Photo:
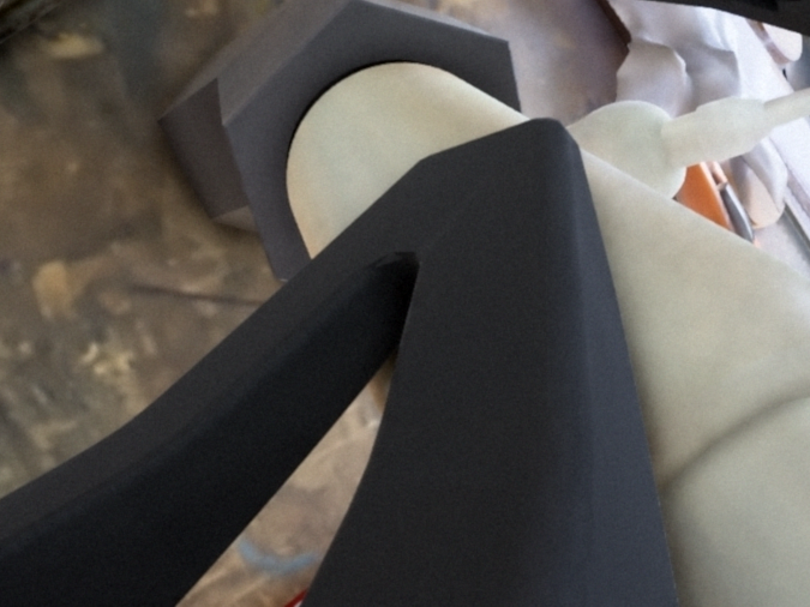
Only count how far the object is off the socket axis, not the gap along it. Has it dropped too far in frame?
No
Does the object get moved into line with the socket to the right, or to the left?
right
